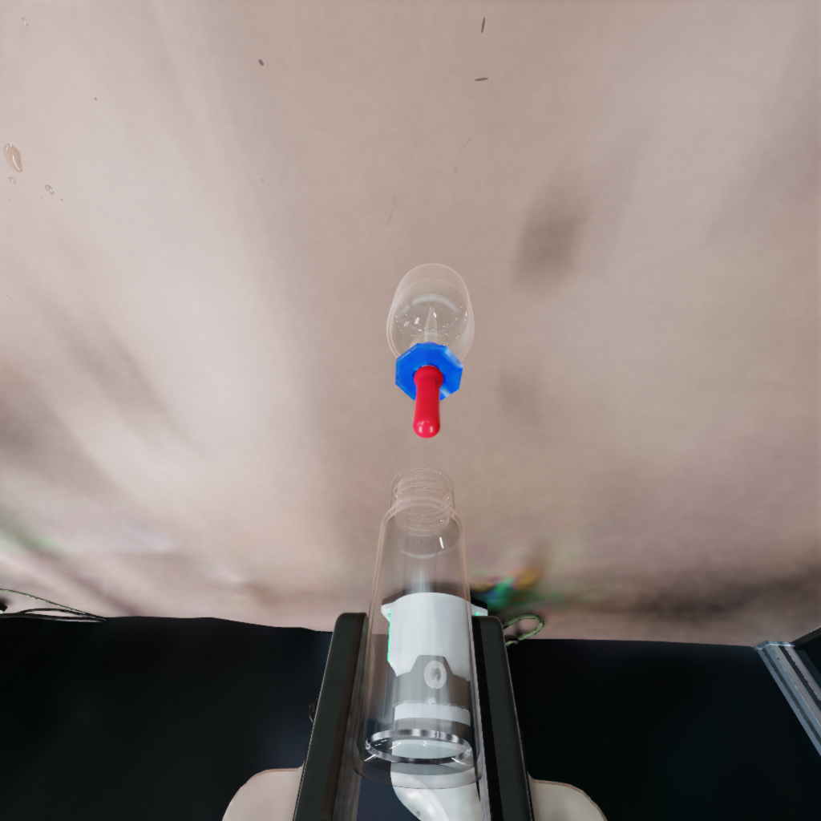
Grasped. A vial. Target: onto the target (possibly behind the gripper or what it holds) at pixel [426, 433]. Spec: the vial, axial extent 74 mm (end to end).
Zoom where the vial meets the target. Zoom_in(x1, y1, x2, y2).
zoom_in(300, 350, 530, 580)
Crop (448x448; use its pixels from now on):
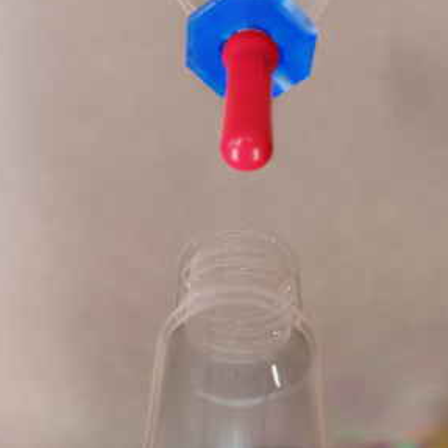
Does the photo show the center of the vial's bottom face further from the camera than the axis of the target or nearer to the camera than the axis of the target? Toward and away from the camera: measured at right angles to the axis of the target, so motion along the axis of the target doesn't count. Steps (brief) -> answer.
Leading end at [238, 267], target at [245, 162]
Gap along the axis ≈ 34.4 mm
Pushed straight on, it lands at [245, 142]
Its miss has a component of 19.6 px nearer to the camera
Scale that way ≈ 3.16 px/mm
Offset = 19.6 / 3.16 = 6.2 mm
Final answer: Nearer
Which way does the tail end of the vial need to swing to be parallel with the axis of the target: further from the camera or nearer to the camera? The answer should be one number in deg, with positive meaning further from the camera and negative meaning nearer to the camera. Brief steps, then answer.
If it were straight, the vial would be seen about 53° from end-on
It's seen about 47° from end-on
Its tail end leans 53 - 47 = 6° nearer to the camera, so its leading end points further from the camera
Final answer: +6
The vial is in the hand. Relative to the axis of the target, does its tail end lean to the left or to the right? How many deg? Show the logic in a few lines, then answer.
Leading end at [238, 267]
30 mm back along its center line: [236, 414]
If it were straight, that would be at [230, 426]
The difference has a component of 4.8 px to the right
At about 6.52 px/mm, that's 4.8 / 6.52 = 0.7 mm
Its tail end leans asin(0.7 / 30) = 1° that way, so its leading end points to the left
Final answer: Right, 1°
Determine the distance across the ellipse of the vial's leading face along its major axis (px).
124 px
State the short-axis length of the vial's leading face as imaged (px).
87 px
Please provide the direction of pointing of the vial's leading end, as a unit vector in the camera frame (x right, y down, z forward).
[0.04, -0.56, 0.83]
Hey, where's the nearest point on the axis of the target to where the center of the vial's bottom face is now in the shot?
[240, 287]
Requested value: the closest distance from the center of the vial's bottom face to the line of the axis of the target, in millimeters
6.2 mm
